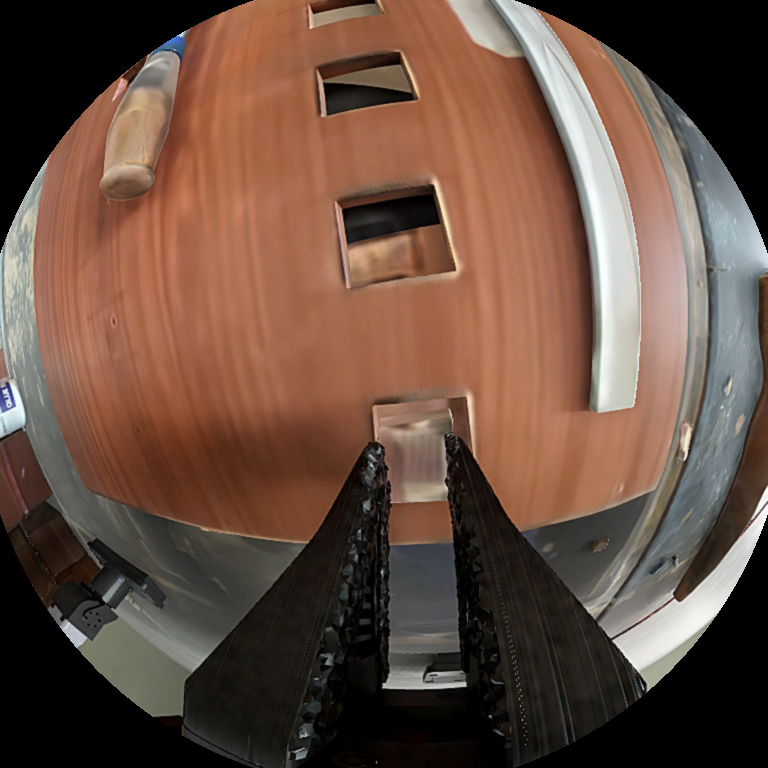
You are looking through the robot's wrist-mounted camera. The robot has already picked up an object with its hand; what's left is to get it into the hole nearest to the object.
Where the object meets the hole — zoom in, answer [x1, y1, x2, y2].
[250, 330, 480, 560]
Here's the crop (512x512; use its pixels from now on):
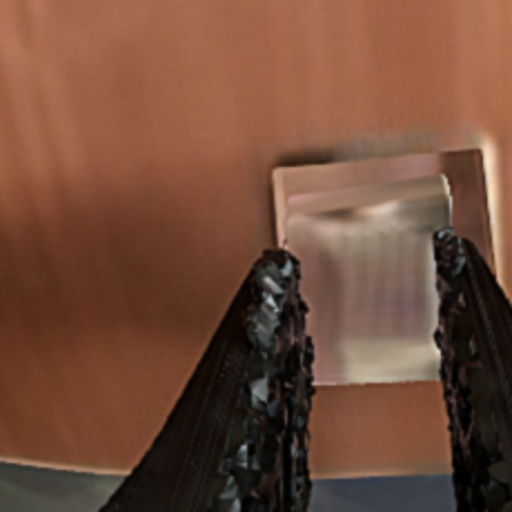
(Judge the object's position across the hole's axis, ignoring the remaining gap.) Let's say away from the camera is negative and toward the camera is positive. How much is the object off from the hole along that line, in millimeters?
+1.0 mm
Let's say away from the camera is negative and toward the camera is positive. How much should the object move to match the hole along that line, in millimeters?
-1.0 mm
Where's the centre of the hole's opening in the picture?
(383, 245)
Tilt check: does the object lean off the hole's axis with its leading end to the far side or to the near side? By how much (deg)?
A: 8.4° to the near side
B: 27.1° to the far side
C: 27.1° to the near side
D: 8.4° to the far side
A
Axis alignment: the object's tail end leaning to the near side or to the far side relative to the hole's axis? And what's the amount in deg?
8.4° to the far side
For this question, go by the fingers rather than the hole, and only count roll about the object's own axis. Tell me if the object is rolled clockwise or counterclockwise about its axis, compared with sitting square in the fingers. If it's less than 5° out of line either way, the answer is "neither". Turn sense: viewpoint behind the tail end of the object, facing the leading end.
neither
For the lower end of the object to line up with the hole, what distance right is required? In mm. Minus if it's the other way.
+2.1
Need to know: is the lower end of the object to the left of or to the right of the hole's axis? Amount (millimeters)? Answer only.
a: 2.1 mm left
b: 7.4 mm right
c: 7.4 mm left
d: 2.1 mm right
a
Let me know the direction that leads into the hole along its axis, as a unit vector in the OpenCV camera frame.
[0.10, -0.29, 0.95]
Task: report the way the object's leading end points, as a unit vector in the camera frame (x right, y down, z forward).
[0.09, -0.42, 0.90]
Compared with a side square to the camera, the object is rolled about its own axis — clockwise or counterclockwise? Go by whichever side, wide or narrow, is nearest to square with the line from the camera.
counterclockwise
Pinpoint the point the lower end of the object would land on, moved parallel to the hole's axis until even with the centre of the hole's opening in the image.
(369, 240)
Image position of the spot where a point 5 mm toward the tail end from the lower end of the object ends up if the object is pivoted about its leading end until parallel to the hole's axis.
(370, 296)
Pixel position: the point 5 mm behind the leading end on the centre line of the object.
(370, 300)
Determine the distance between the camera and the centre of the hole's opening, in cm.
10.1 cm
